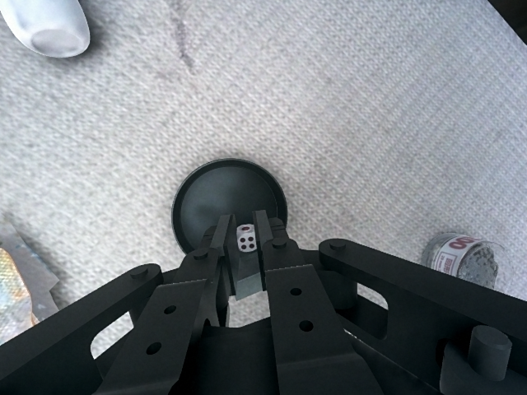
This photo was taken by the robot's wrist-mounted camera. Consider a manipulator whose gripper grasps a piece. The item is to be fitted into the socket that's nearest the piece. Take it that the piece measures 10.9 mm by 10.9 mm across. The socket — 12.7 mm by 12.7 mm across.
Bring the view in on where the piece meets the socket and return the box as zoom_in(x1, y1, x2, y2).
zoom_in(220, 180, 320, 280)
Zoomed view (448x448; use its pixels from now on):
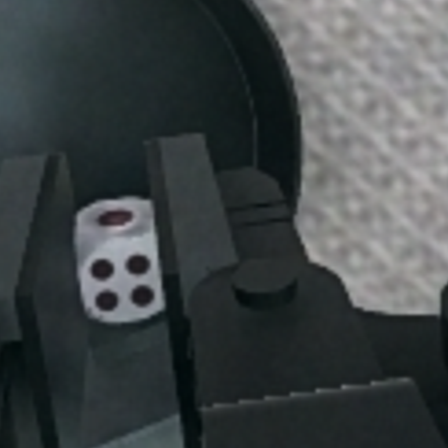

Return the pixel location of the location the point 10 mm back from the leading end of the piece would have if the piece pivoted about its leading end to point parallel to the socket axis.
(106, 229)

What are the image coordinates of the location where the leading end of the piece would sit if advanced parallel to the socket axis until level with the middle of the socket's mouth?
(133, 318)

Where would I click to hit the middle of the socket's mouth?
(134, 318)

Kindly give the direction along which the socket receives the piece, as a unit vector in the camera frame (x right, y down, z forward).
[0.22, 0.89, 0.40]

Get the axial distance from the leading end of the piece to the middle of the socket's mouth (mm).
3 mm

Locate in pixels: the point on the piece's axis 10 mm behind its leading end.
(116, 225)

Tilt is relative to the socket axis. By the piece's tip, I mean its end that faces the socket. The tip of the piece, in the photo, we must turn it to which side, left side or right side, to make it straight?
right

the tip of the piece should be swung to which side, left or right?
right

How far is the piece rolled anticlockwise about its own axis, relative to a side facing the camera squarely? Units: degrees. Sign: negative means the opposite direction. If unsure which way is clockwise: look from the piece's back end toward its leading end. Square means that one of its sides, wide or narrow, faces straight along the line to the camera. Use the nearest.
-3

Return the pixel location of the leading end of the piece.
(127, 298)

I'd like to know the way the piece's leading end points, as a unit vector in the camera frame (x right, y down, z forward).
[0.11, 0.93, 0.35]

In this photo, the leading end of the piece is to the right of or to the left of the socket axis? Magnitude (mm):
0 mm

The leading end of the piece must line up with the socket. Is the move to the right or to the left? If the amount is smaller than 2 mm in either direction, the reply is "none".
none

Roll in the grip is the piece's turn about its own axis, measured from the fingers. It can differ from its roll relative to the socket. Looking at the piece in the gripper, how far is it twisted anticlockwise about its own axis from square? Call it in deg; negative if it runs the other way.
0

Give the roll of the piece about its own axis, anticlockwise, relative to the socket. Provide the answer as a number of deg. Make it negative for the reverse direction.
-13

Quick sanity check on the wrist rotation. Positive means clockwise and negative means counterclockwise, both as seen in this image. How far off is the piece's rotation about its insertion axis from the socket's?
13°
